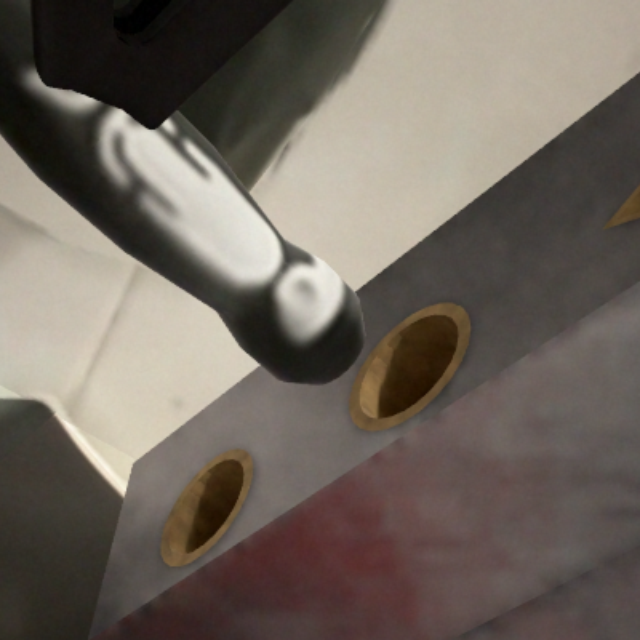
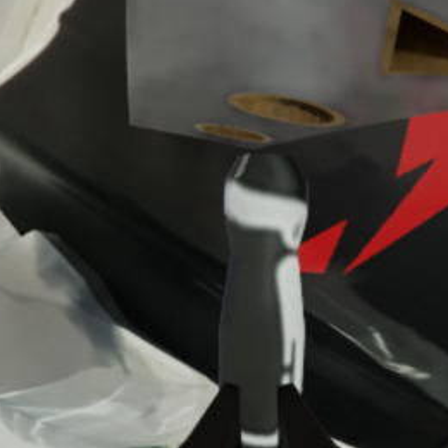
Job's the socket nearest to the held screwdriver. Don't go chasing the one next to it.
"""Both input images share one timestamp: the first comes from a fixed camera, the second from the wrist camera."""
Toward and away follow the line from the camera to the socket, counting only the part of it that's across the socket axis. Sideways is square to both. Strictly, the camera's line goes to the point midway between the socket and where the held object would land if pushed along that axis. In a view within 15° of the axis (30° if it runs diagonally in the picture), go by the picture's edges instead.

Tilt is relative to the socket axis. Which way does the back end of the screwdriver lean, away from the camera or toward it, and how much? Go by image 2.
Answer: Toward the camera, 4 degrees.
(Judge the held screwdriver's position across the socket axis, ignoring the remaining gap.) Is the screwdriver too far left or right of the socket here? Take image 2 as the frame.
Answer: left
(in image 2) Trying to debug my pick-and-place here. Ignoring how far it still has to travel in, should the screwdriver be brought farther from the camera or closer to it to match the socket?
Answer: Closer
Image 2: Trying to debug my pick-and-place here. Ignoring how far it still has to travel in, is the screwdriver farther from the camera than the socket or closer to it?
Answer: Farther
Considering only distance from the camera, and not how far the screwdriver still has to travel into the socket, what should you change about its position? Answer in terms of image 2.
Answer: Move it closer to the camera
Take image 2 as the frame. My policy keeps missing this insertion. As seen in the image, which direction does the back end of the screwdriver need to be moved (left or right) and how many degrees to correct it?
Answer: Left, 9 degrees
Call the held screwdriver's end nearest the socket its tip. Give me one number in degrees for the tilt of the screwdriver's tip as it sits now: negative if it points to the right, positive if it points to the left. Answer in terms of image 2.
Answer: +9°
